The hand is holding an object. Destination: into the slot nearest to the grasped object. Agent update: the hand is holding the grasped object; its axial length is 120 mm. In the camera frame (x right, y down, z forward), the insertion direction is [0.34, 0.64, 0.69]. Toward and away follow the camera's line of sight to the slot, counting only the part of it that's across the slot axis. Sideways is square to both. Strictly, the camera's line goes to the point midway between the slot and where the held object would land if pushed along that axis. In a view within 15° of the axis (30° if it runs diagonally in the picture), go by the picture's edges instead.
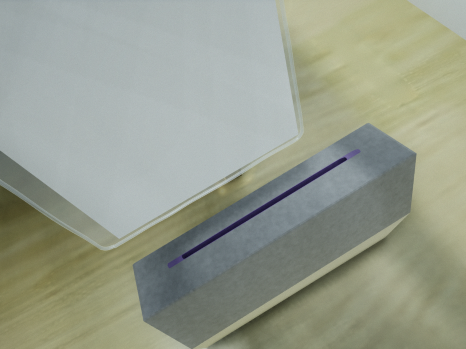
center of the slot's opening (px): [265, 206]
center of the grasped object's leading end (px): [208, 193]
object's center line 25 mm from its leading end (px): [175, 143]
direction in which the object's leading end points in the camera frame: [0.29, 0.57, 0.77]
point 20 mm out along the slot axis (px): [250, 174]
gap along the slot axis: 26 mm
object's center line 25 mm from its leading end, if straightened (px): [172, 138]
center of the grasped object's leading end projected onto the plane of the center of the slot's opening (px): [234, 233]

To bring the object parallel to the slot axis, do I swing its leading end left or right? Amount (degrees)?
1° right

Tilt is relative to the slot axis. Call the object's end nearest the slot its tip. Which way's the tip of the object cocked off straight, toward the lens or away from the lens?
Away

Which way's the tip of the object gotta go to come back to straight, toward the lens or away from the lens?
Toward

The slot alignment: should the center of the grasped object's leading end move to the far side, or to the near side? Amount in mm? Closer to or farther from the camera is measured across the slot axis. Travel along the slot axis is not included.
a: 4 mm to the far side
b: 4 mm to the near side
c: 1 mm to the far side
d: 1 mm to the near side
a

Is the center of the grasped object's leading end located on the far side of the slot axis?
no
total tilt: 7°
